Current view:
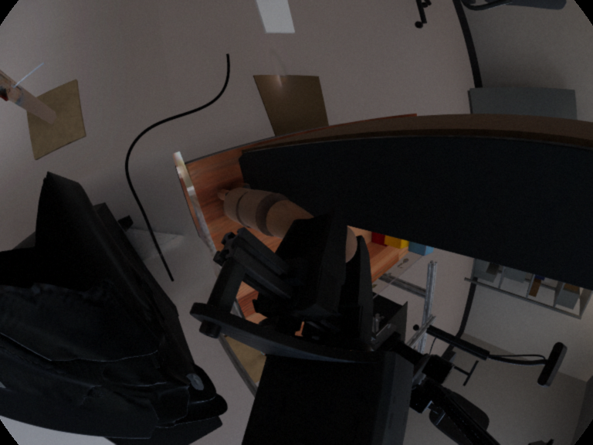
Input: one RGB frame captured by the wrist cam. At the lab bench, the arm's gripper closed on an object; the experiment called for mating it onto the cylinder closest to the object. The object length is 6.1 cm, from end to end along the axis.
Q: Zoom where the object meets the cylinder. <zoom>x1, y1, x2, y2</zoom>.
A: <zoom>250, 150, 400, 300</zoom>
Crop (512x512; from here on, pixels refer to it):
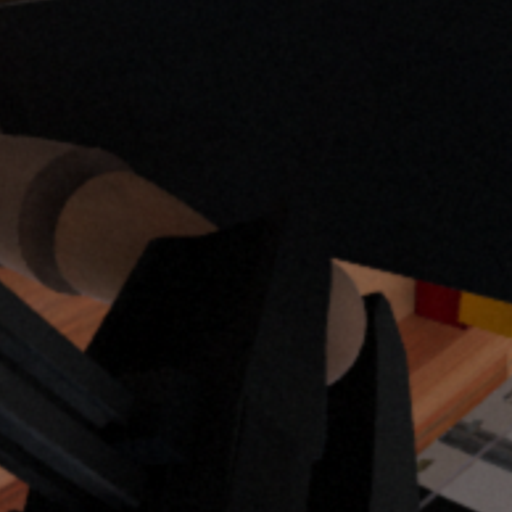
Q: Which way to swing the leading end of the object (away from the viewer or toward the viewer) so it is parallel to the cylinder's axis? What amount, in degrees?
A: Toward, 1 degree
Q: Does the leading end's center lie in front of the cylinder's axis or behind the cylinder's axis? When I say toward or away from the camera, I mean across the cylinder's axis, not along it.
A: Behind
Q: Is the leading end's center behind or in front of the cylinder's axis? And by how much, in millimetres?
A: Behind, 2.4 mm
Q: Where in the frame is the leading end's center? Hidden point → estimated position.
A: [112, 235]
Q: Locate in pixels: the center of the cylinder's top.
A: [85, 222]
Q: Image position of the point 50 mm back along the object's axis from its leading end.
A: [288, 320]
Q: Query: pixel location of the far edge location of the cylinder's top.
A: [143, 242]
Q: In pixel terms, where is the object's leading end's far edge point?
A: [162, 252]
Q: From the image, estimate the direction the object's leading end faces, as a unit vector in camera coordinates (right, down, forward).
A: [-0.53, -0.25, 0.81]
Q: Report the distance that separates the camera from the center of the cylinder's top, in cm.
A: 16.0 cm
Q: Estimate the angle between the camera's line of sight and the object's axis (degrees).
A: 33 degrees
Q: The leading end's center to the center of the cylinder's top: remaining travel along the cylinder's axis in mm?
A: 6.8 mm
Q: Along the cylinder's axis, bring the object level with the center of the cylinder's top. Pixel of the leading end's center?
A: [94, 229]
